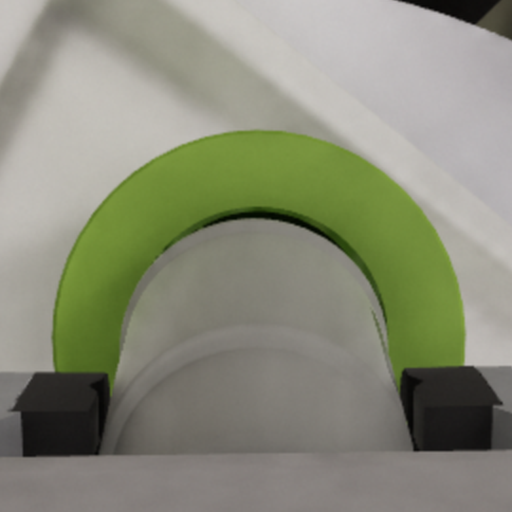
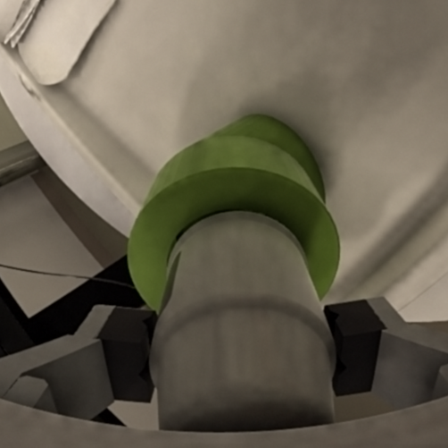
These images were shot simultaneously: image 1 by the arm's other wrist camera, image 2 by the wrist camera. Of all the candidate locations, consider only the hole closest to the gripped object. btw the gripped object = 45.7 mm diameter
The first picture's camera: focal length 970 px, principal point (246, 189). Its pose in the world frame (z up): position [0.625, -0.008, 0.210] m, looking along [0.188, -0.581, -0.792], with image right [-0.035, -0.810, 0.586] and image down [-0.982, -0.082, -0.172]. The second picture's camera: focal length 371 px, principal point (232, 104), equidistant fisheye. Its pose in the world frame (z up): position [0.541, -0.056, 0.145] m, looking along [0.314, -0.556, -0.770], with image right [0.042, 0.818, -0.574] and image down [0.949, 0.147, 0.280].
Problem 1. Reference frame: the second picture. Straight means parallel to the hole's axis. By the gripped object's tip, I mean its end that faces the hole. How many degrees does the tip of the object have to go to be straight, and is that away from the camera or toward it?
12°, toward the camera
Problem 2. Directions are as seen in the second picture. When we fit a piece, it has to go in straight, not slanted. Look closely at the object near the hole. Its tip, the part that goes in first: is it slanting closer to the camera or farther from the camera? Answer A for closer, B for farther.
B
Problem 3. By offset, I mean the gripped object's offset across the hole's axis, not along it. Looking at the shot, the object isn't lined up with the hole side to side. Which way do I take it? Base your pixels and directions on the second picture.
Left
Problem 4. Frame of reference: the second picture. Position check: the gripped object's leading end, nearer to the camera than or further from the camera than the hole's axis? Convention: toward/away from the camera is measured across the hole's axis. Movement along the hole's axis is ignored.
nearer
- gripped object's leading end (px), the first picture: (253, 347)
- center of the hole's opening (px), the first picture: (258, 335)
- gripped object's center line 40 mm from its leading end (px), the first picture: (255, 444)
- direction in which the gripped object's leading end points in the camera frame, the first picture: [0.00, -0.16, 0.99]
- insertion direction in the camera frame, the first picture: [0.01, 0.06, 1.00]
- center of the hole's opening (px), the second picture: (234, 268)
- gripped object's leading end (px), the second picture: (237, 276)
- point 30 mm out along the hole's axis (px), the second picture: (237, 328)
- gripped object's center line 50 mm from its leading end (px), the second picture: (243, 372)
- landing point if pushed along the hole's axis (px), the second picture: (237, 264)
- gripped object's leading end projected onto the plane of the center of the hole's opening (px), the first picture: (253, 343)
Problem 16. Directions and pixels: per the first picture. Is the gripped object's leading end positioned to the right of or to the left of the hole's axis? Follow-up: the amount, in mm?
left, 0.8 mm
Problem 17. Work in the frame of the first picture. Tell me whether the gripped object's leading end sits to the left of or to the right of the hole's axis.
left
